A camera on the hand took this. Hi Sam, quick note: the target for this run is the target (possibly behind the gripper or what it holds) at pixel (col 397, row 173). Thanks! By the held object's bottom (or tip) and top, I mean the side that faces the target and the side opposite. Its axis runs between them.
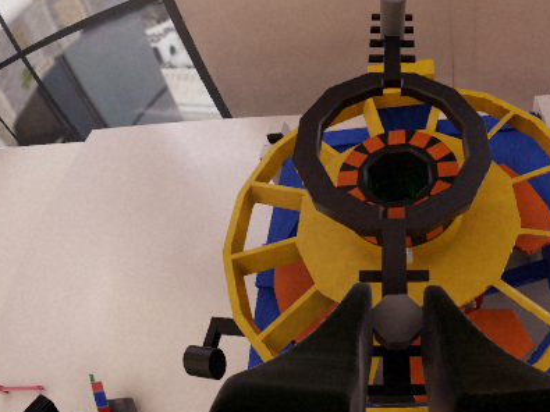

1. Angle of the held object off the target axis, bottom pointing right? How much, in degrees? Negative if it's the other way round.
-8

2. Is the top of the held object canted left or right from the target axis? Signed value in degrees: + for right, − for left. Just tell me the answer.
8

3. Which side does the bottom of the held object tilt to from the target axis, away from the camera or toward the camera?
away

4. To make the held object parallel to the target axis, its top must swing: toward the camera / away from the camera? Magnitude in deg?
8° away
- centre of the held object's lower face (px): [392, 148]
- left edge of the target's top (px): [335, 185]
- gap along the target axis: 18.0 mm
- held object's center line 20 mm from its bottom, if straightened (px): [385, 116]
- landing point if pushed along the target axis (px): [397, 173]
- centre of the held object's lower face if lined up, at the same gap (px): [392, 148]
